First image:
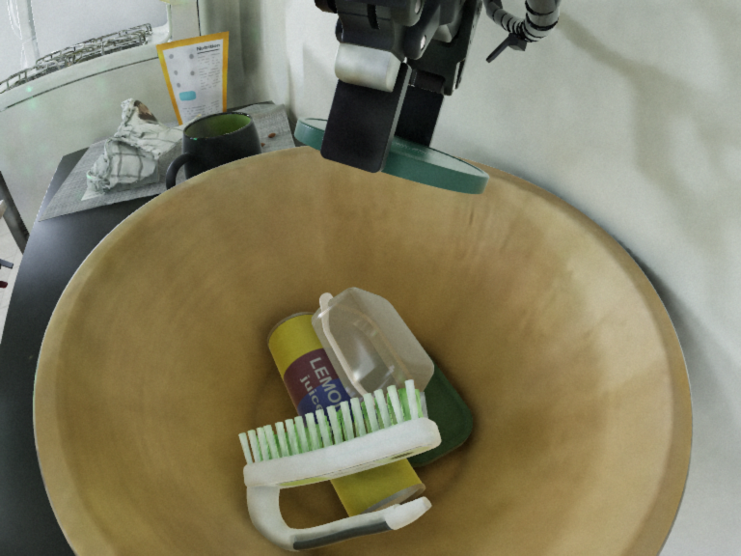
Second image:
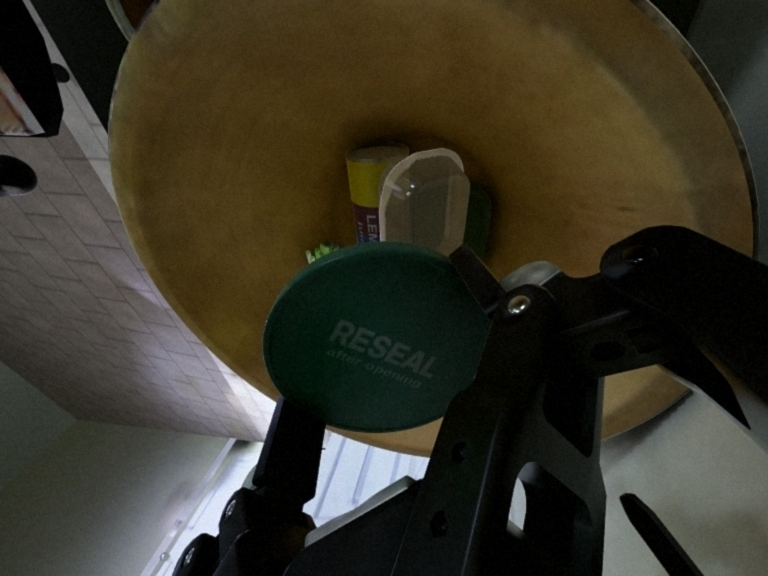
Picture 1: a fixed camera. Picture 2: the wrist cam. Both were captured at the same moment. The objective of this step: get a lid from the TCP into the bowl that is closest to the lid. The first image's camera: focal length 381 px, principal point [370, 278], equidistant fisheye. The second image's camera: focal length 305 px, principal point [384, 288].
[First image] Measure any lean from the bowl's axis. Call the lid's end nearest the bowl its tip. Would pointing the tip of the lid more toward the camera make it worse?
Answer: Yes
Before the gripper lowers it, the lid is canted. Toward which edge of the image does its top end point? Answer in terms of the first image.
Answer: Right
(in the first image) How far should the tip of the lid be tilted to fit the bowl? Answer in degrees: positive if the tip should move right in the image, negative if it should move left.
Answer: +11°
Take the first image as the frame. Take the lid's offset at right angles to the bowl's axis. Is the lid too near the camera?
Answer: No
